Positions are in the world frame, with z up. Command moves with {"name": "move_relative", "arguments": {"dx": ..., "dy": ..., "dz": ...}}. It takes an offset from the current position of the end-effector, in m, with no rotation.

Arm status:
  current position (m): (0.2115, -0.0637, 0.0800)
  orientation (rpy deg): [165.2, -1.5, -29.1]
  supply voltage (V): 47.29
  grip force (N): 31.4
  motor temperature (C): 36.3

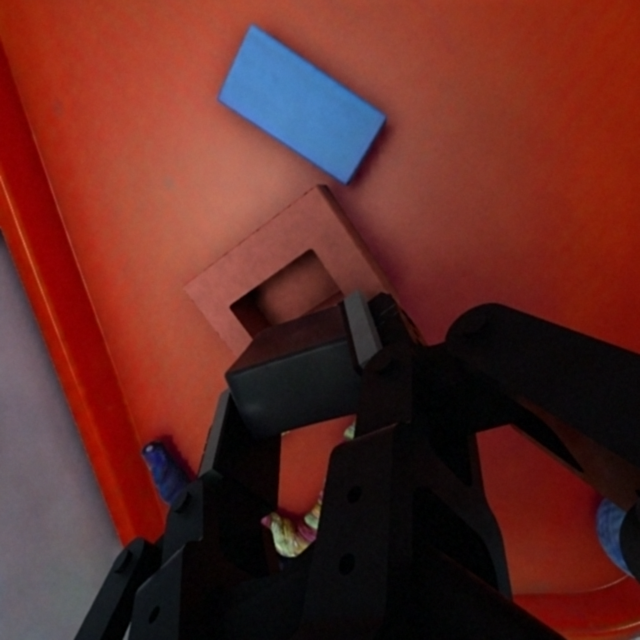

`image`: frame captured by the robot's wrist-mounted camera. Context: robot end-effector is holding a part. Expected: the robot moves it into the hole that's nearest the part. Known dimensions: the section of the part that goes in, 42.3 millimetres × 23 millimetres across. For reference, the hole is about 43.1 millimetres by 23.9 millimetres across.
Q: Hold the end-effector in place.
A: {"name": "move_relative", "arguments": {"dx": 0.0000, "dy": 0.0000, "dz": 0.0000}}
